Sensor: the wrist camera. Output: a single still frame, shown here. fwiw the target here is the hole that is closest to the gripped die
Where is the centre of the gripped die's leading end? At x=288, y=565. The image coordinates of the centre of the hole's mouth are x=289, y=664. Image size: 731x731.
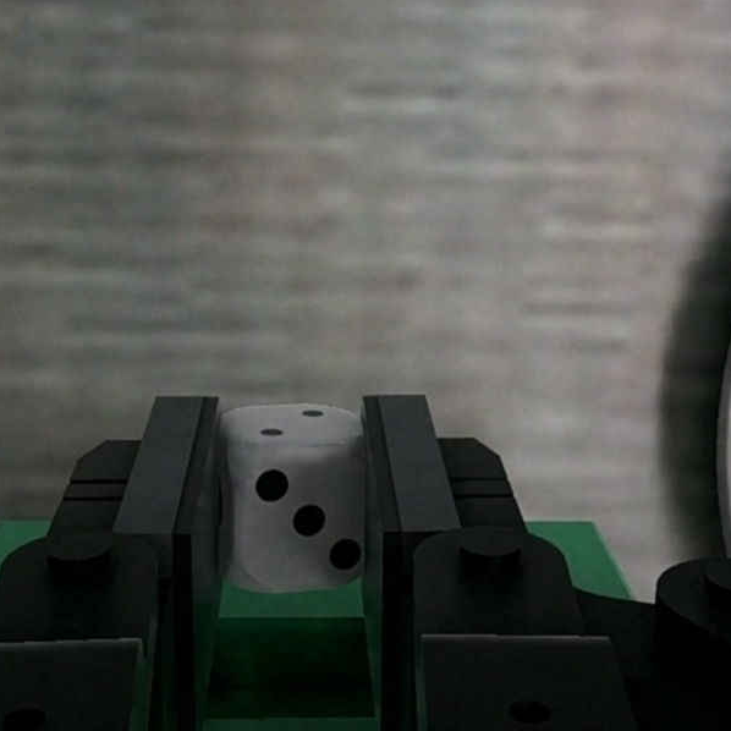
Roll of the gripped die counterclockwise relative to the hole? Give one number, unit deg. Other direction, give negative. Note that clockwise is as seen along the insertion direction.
12
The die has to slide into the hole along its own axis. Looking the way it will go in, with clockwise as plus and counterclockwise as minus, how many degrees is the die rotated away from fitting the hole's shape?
-12°
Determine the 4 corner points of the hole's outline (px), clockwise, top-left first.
x=194, y=617, x=378, y=616, x=396, y=716, x=187, y=719
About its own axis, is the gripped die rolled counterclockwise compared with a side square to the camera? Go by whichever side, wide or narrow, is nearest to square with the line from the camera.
yes
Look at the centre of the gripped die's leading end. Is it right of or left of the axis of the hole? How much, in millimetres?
0 mm
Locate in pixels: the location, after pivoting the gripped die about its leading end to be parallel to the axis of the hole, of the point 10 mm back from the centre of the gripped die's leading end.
x=291, y=479
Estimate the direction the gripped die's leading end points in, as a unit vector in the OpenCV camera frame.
[-0.04, 0.98, 0.18]
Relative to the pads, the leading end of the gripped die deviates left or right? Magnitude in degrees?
2° left
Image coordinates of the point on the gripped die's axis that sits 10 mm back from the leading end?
x=291, y=477
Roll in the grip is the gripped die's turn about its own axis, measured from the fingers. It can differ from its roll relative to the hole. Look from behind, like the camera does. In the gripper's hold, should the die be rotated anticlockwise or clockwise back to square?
It should be rotated clockwise by 14 degrees.
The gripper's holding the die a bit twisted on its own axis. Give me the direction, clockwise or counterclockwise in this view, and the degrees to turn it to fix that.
Clockwise, 14°
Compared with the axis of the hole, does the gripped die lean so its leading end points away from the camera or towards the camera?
towards
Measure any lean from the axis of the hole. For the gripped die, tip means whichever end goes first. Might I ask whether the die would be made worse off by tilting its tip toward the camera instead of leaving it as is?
Yes
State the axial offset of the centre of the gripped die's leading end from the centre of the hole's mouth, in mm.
12
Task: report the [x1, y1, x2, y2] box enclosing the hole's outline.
[187, 616, 396, 719]
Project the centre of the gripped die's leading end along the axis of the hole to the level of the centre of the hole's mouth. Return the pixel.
x=285, y=667
